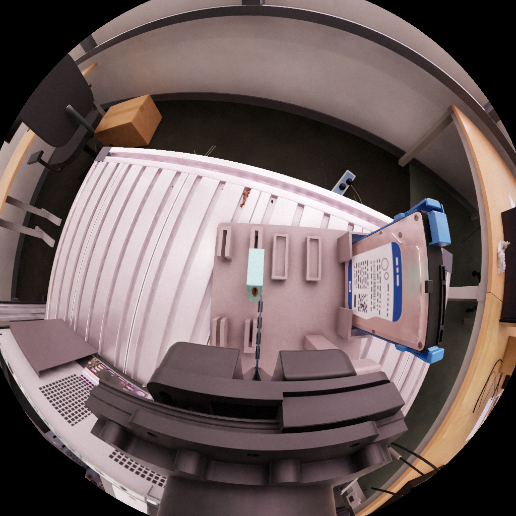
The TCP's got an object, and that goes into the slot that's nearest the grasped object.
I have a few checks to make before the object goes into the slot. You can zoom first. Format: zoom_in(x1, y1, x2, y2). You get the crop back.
zoom_in(210, 260, 360, 410)
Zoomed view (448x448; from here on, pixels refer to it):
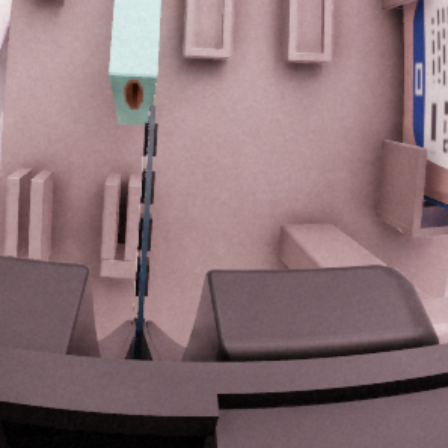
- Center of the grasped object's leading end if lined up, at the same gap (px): (133, 107)
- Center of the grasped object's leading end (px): (152, 108)
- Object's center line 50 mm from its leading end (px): (142, 281)
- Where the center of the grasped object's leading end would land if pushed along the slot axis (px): (152, 98)
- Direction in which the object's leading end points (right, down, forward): [0.06, -0.97, 0.26]
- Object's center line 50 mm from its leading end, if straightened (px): (142, 286)
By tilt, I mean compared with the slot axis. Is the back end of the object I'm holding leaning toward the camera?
No.
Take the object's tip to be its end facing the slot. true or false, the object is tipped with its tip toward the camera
true
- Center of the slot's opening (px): (133, 96)
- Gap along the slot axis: 3 mm
